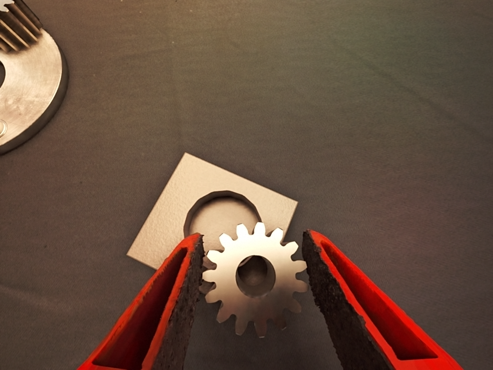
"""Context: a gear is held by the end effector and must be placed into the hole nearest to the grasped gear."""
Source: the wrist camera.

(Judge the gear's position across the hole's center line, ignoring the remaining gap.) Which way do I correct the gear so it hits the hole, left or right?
left
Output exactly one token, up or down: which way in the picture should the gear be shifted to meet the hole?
up
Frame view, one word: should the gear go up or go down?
up
